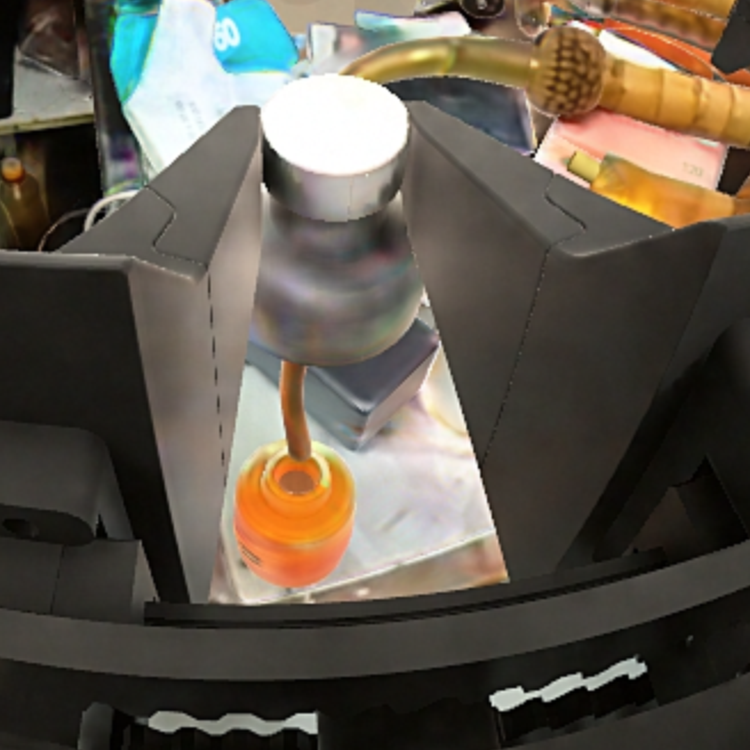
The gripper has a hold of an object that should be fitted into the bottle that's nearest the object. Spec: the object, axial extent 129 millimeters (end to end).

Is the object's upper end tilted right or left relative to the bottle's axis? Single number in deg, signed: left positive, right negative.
0
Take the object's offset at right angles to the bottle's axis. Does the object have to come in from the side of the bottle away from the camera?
No
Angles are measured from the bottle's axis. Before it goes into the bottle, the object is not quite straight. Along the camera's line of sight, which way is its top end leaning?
Away from the camera
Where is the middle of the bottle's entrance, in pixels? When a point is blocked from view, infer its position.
(297, 472)
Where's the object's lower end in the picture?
(299, 452)
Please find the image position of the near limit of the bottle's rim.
(295, 493)
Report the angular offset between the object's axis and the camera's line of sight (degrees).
22
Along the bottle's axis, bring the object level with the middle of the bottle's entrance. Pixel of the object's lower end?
(297, 479)
